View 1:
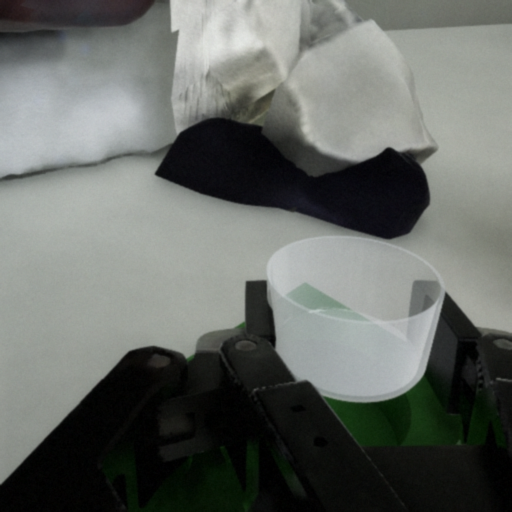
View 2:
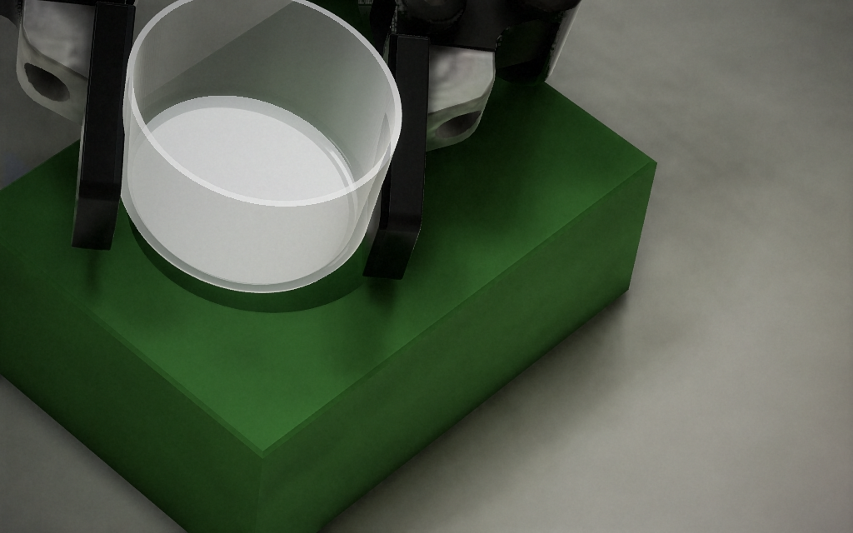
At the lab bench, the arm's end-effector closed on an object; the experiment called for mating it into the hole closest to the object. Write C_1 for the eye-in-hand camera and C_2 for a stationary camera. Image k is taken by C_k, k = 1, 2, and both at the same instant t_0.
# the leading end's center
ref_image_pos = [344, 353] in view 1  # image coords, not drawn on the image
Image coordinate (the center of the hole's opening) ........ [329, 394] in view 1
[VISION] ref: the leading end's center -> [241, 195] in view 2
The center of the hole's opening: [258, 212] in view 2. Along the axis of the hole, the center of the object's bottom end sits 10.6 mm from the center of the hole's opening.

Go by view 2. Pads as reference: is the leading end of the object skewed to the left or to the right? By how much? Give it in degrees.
left, 1°

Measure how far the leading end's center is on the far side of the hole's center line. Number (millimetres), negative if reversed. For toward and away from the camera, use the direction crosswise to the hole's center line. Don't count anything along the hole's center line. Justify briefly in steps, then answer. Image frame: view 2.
View 2: leading end at [241, 195], hole at [258, 212]
View 1: leading end at [344, 353], hole at [329, 394]
Let g be the gap along the axis, d the offset away from view 2's camera, and s the offset to the right in view 2
s ≈ -3.2 mm
In view 2 it looks 2.7 mm out along the axis: 0.68 g + 0.73 d = 2.7
In view 1 it looks 12.2 mm out along the axis: 0.69 g - 0.7 d - 0.19 s = 12.2
Solving: g = 10.6 mm, d = -6.1 mm
So: -6.1

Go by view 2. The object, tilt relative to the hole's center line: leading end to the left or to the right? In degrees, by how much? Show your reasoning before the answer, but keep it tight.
Leading end at [241, 195]
20 mm back along its center line: [258, 122]
If it were straight, that would be at [248, 113]
The difference has a component of 10.2 px to the right
At about 6.05 px/mm, that's 10.2 / 6.05 = 1.7 mm
Its rear end leans asin(1.7 / 20) = 5° that way, so its leading end points to the left
So: left, 5°

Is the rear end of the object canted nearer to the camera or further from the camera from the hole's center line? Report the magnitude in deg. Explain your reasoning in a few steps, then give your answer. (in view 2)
Leading end at [241, 195]
20 mm back along its center line: [258, 122]
If it were straight, that would be at [248, 113]
The difference has a component of 7.5 px nearer to the camera
At about 4.3 px/mm, that's 7.5 / 4.3 = 1.7 mm
Its rear end leans asin(1.7 / 20) = 5° that way, so its leading end points further from the camera
So: nearer, 5°
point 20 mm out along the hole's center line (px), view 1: [341, 343]
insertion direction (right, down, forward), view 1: [-0.09, 0.82, 0.56]
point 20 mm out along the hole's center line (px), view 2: [266, 132]
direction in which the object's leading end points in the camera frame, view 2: [-0.18, 0.59, 0.79]
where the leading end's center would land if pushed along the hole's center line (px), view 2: [237, 237]
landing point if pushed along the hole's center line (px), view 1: [338, 379]

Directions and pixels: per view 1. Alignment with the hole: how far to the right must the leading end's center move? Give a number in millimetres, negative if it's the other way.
-1.5

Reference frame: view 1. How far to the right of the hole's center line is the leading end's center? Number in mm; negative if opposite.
1.5

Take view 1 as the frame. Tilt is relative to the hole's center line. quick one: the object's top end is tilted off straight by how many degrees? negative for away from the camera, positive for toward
-4°

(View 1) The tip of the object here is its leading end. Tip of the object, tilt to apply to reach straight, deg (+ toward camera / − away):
-4°

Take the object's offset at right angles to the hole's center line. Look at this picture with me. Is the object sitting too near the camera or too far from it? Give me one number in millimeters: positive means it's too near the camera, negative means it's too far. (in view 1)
-6.8 mm
